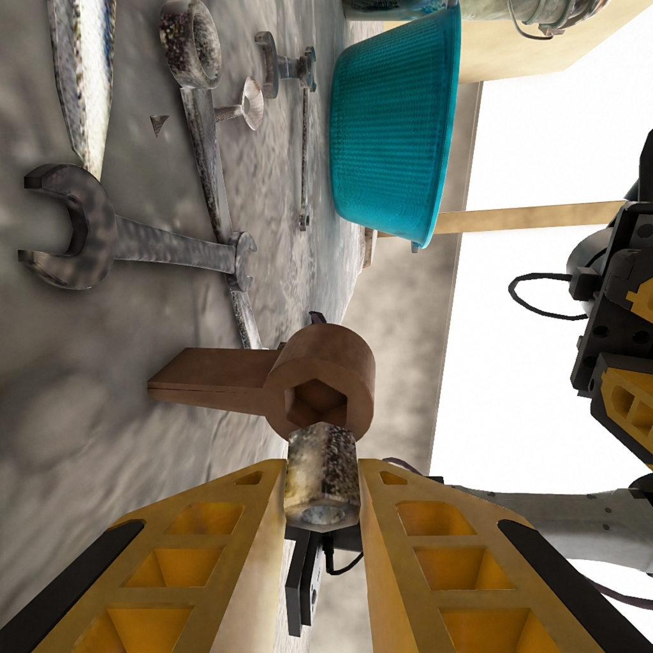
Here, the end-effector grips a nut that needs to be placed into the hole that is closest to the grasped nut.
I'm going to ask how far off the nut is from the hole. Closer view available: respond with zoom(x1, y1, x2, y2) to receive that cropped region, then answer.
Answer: zoom(220, 300, 450, 530)
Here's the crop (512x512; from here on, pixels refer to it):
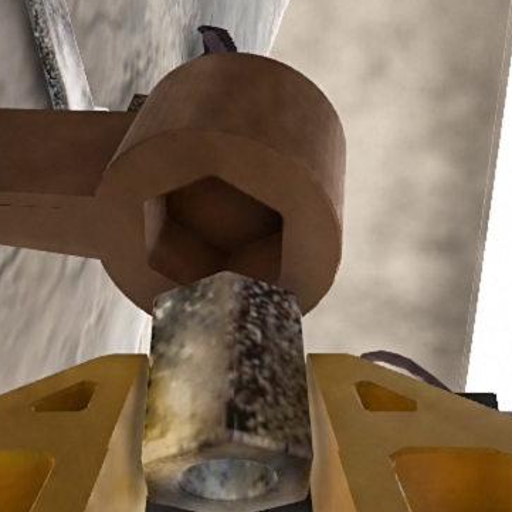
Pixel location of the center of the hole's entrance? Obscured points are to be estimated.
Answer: (212, 241)
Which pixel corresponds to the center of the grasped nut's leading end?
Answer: (227, 319)
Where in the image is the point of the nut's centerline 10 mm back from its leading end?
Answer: (227, 398)
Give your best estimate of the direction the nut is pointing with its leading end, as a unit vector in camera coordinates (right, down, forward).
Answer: [-0.01, -0.63, 0.77]
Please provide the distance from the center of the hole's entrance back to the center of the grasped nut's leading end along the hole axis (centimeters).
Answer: 0.93
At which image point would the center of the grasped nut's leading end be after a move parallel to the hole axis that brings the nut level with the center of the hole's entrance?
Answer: (238, 269)
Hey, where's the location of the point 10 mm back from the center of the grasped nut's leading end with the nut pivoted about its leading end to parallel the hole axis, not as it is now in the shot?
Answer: (212, 382)
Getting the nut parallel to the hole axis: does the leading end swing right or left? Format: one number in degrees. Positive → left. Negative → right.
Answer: -12
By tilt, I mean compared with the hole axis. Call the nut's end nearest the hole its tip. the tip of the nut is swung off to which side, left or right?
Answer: left
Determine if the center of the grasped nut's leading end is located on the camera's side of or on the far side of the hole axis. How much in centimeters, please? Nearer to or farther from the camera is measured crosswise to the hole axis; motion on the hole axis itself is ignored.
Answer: 0.34 cm to the far side
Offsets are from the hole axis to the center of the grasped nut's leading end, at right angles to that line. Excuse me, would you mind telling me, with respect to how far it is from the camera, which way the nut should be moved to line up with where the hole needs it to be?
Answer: Nearer the camera
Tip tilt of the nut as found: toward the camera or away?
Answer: As found, the tip is tilted 13° toward the camera.
